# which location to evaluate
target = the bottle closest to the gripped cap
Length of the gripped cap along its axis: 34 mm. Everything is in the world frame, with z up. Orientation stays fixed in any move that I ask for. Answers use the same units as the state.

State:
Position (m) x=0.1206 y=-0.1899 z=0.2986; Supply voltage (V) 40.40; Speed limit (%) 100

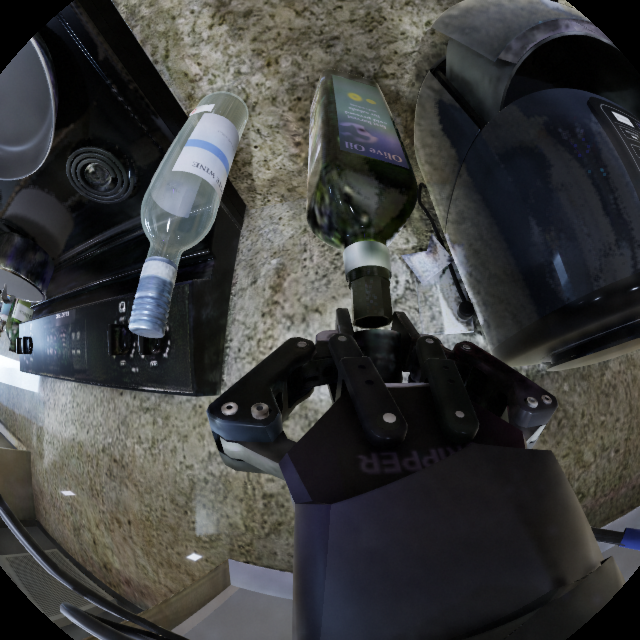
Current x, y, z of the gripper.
x=0.1206 y=-0.1899 z=0.2986
